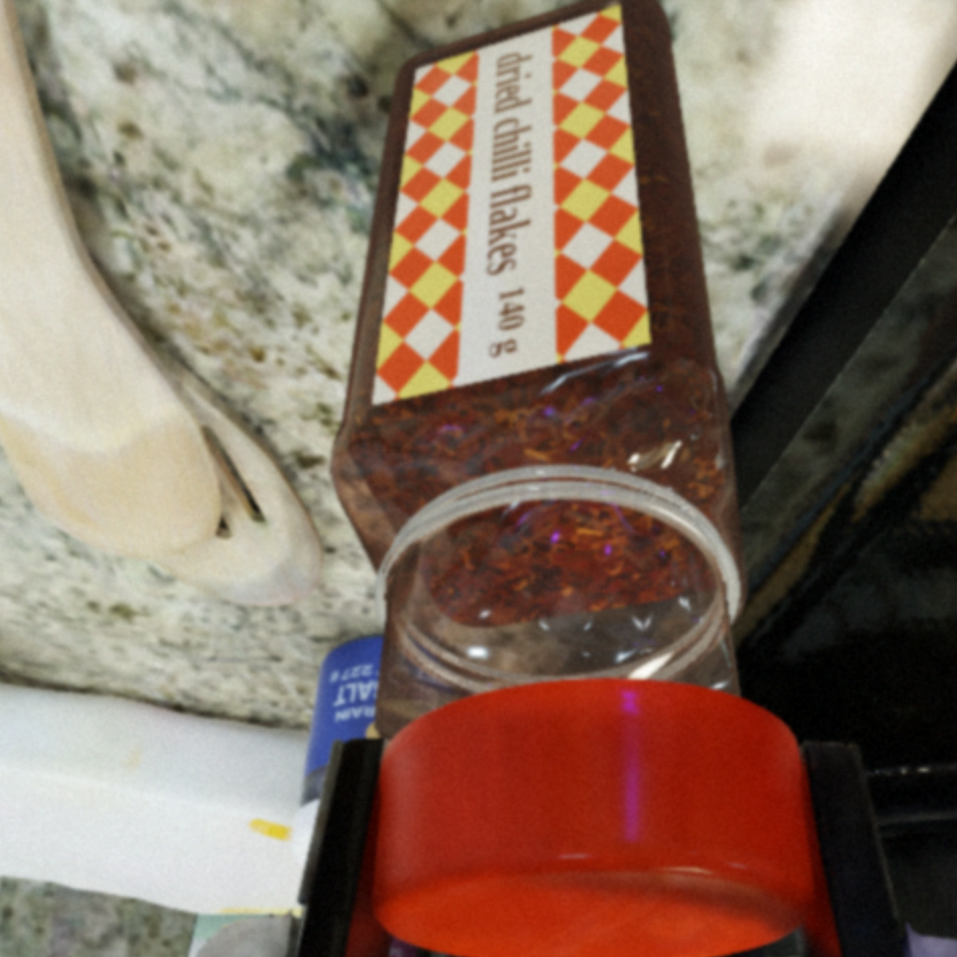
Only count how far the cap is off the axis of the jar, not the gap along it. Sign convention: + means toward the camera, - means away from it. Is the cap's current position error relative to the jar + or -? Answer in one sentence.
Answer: The error is -.

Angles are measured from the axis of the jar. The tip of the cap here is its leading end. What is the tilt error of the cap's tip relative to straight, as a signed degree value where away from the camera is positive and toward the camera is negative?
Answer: -4.0°

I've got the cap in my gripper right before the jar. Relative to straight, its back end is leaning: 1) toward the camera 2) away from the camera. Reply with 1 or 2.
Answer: 2

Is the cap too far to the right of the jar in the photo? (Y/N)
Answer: Y
